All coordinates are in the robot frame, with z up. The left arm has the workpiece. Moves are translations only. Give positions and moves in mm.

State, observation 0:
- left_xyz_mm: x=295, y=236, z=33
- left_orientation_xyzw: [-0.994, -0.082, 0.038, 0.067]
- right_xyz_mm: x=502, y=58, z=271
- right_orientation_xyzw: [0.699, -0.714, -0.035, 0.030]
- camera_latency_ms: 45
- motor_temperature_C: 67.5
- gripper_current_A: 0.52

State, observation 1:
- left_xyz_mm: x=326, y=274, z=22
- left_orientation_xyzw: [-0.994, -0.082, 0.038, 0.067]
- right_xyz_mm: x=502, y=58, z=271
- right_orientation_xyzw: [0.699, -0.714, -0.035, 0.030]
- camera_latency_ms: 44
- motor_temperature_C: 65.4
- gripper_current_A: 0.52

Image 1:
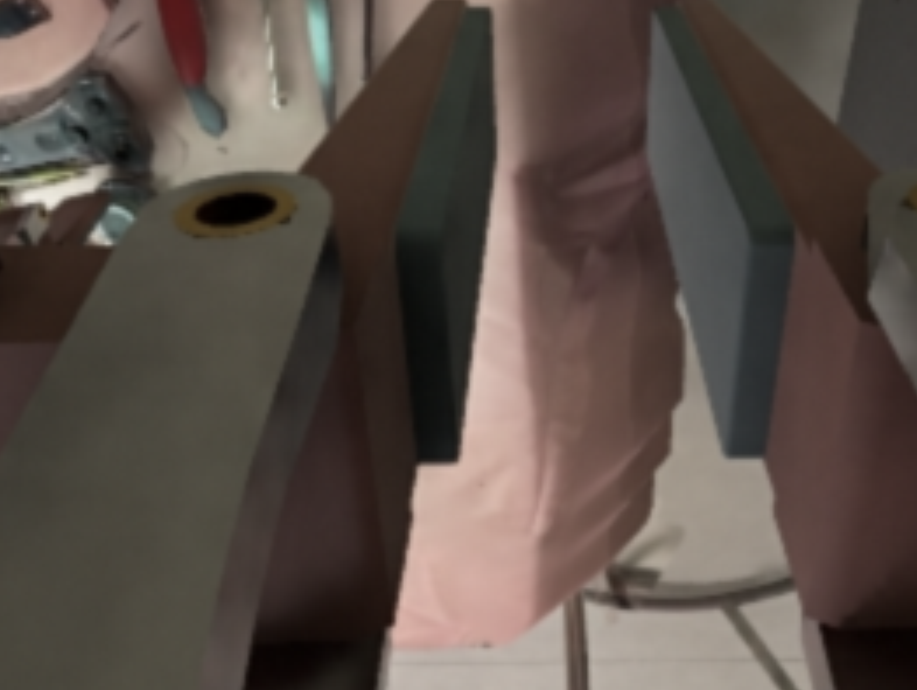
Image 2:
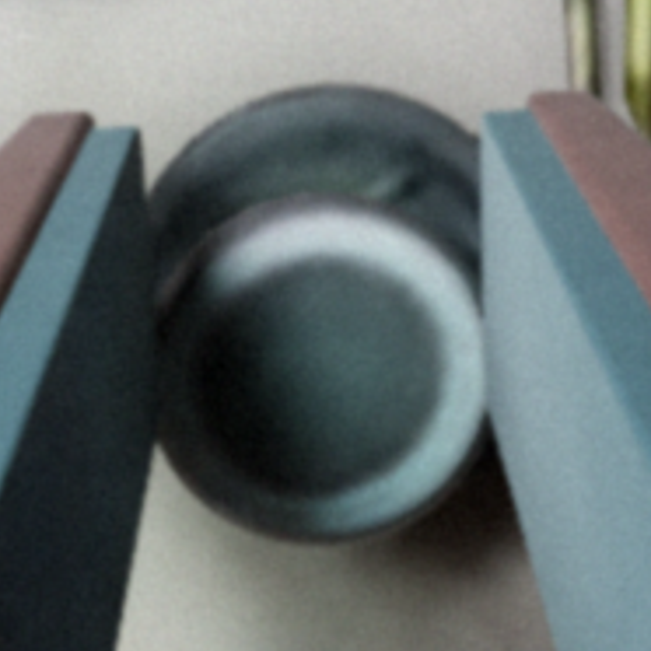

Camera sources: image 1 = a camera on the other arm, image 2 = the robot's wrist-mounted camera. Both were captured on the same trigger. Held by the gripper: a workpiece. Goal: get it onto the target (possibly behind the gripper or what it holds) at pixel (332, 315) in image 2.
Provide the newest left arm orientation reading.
[-0.994, -0.082, 0.038, 0.067]
